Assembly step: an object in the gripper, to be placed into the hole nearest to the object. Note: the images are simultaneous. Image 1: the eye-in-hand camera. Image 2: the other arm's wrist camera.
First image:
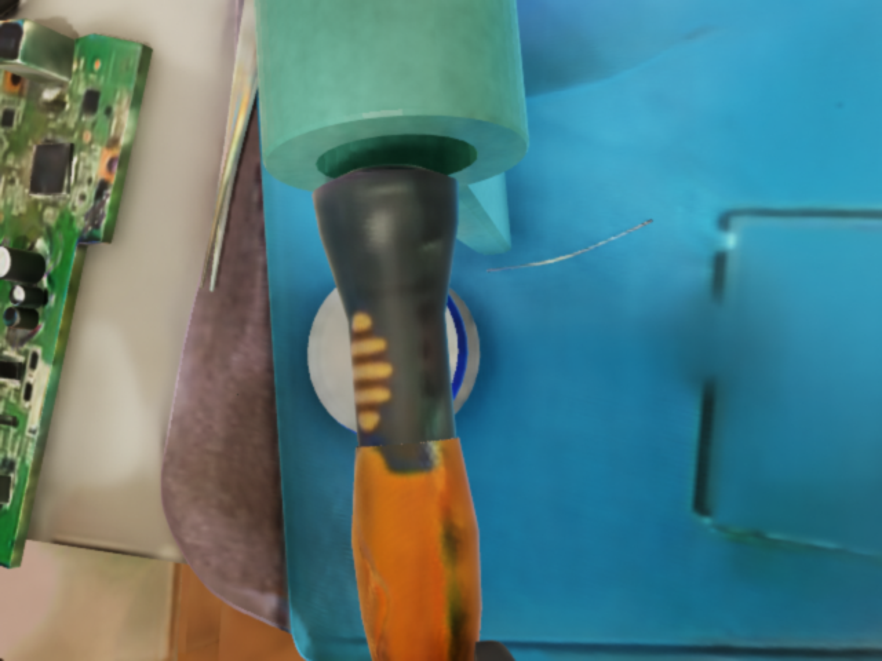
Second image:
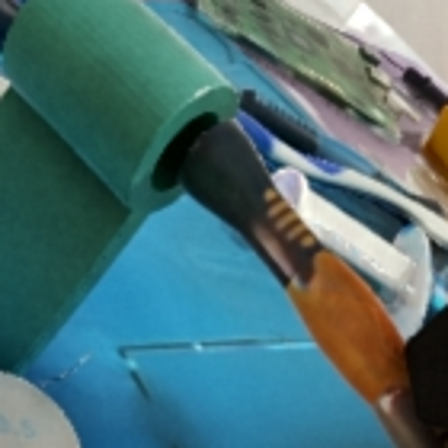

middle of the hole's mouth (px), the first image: (397, 161)
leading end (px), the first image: (384, 175)
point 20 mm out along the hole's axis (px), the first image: (408, 313)
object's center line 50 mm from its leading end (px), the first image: (419, 578)
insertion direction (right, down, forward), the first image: [-0.08, -0.99, 0.12]
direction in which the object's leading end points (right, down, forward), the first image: [-0.09, -0.99, 0.09]
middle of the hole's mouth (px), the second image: (185, 152)
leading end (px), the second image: (202, 147)
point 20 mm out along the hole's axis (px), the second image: (249, 221)
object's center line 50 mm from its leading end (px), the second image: (360, 339)
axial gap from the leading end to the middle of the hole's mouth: 2.7 mm
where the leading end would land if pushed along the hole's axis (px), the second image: (193, 138)
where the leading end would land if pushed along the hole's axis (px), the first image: (383, 154)

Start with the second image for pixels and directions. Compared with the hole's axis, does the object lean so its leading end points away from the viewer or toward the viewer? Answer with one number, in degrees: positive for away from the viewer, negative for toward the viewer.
-1

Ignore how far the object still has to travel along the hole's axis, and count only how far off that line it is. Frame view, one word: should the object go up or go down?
down

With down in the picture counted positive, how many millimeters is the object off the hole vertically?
-3.3 mm

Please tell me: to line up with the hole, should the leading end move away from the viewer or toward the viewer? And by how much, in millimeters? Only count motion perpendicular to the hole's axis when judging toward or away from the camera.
away, 1.6 mm

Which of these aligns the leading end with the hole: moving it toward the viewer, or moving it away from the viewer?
away
